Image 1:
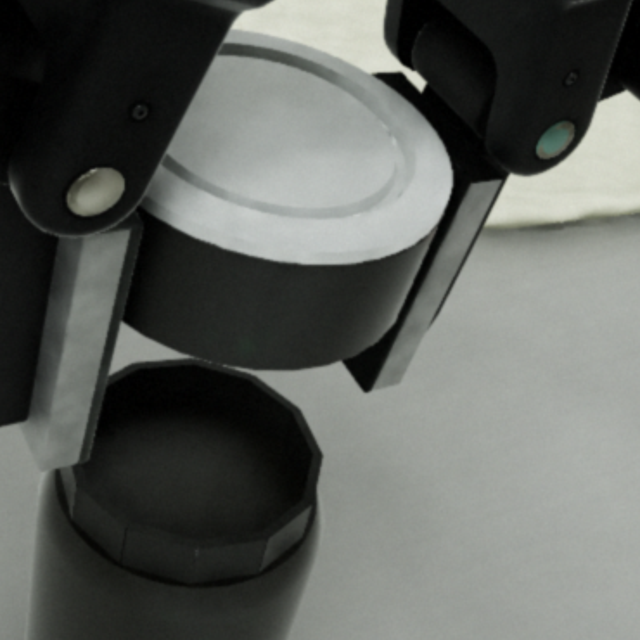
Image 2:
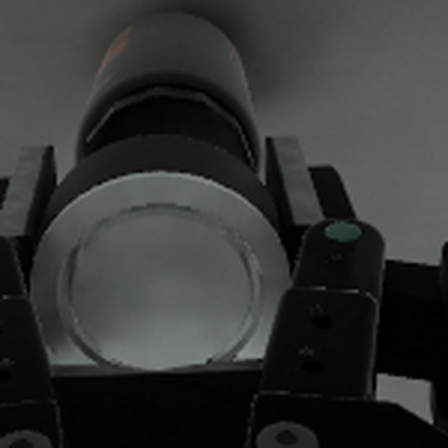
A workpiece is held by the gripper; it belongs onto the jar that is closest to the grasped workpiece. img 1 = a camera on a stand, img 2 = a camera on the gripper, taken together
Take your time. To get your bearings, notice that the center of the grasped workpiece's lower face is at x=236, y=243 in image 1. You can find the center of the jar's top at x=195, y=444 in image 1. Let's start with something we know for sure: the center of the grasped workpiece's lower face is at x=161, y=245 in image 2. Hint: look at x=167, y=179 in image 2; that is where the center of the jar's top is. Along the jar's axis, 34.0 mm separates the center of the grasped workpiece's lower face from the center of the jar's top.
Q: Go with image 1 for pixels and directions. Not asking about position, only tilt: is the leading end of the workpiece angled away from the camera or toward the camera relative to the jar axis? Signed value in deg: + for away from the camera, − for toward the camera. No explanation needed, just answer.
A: 4
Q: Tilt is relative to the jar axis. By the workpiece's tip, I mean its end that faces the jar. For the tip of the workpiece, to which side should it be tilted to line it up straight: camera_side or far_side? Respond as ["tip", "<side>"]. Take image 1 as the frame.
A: ["tip", "camera_side"]
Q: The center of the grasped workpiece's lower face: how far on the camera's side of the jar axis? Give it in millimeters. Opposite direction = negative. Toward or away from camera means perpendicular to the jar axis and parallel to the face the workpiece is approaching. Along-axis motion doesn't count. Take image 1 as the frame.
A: 0.4
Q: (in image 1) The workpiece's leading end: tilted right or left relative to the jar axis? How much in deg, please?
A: 4 degrees left
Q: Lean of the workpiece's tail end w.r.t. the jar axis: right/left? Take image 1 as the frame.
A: Right
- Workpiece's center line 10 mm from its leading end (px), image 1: x=256, y=174
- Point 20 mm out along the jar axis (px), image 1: x=219, y=332
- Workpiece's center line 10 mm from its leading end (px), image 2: x=161, y=274
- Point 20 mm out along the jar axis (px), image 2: x=165, y=214
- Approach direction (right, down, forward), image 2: [0.02, -0.32, 0.95]
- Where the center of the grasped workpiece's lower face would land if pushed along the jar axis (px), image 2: x=164, y=180
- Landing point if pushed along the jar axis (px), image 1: x=193, y=446
